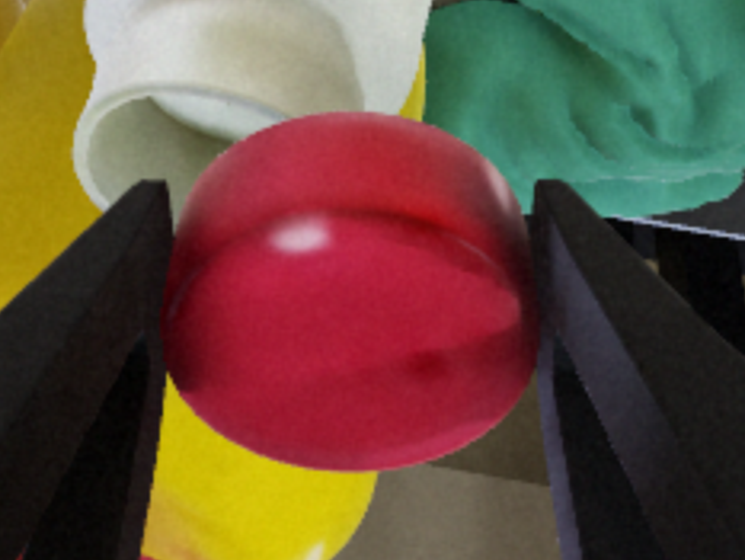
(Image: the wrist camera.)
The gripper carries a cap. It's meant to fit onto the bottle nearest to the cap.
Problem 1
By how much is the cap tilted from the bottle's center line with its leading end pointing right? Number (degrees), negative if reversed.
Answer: -5
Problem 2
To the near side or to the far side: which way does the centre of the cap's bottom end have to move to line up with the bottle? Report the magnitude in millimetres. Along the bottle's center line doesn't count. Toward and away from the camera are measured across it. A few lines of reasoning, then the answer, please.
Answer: Leading end at (352, 250), bottle at (206, 181)
Gap along the axis ≈ 7.0 mm
Pushed straight on, it lands at (360, 198)
Its miss has a component of 19.8 px to the near side
Scale that way ≈ 5.23 px/mm
Offset = 19.8 / 5.23 = 3.8 mm
So: 3.8 mm to the far side
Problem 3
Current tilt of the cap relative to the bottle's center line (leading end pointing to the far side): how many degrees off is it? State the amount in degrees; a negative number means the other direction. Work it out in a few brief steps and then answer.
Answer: If it were straight, the cap would be seen about 57° from end-on
It's seen about 45° from end-on
Its tail end leans 57 - 45 = 12° to the near side, so its leading end points to the far side
So: 12
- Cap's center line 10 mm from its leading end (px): (350, 324)
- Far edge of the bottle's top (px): (193, 259)
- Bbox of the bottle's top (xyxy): [69, 83, 345, 265]
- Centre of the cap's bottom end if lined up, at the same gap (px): (190, 232)
